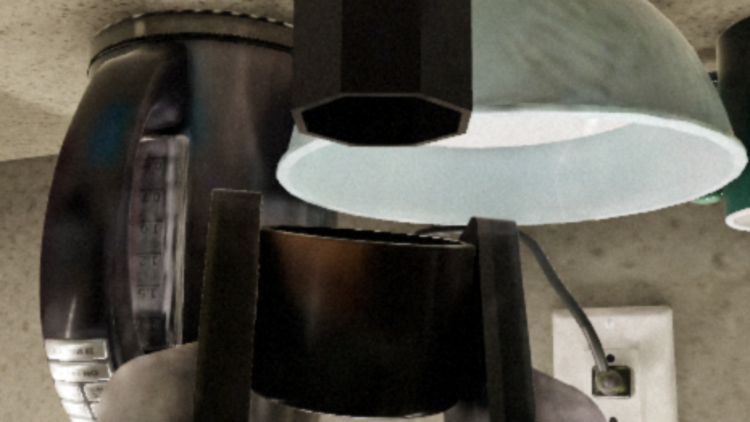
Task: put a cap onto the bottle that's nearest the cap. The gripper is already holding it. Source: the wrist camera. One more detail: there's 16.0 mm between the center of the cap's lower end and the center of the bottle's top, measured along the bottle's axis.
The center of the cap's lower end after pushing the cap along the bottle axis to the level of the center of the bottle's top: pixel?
(368, 133)
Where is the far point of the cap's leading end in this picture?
(369, 227)
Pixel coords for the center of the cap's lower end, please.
(366, 233)
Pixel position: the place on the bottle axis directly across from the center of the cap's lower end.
(380, 226)
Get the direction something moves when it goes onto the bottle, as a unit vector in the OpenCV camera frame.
[0.01, -0.98, 0.19]
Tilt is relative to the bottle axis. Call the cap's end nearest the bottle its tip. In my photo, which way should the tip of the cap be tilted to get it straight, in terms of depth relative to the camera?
Away from the camera
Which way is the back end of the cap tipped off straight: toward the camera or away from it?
The back end is tipped away from the camera.
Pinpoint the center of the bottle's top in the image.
(381, 122)
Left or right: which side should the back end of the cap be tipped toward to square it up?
Right
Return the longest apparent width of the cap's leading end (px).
219 px
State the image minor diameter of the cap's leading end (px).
14 px
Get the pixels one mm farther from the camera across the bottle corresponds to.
2.0
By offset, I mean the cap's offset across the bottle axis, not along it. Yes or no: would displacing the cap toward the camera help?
Yes
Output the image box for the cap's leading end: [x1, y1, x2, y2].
[257, 221, 475, 246]
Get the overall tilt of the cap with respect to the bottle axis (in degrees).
14.7°
